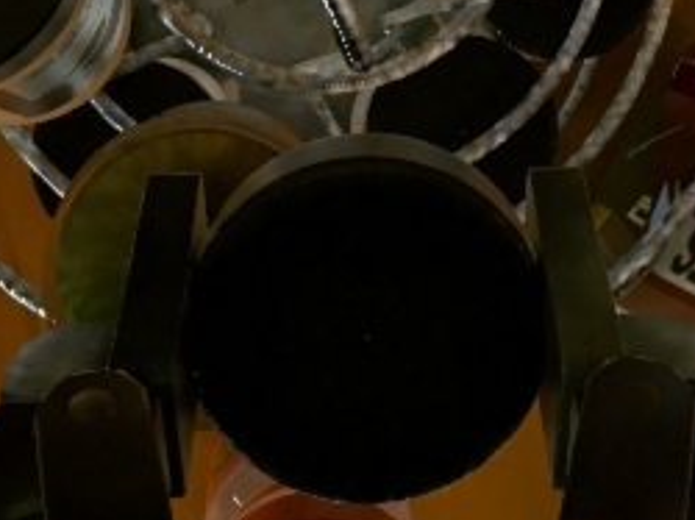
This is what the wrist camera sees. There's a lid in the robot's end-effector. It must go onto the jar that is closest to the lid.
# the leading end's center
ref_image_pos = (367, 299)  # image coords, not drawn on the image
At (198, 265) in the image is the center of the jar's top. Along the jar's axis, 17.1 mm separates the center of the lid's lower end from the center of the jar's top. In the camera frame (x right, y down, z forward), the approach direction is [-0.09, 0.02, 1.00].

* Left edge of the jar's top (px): (63, 267)
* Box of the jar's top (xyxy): [66, 135, 329, 396]
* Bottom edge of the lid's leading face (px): (367, 460)
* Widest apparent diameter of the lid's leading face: 345 px
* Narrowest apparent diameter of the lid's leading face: 326 px
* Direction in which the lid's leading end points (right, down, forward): [-0.01, -0.17, 0.99]
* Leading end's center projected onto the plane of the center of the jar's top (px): (357, 278)
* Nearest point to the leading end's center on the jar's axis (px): (193, 285)
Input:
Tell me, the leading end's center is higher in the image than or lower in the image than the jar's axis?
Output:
Lower
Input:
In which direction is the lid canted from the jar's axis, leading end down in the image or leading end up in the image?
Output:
Up
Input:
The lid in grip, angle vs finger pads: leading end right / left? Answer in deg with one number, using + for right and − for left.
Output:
0
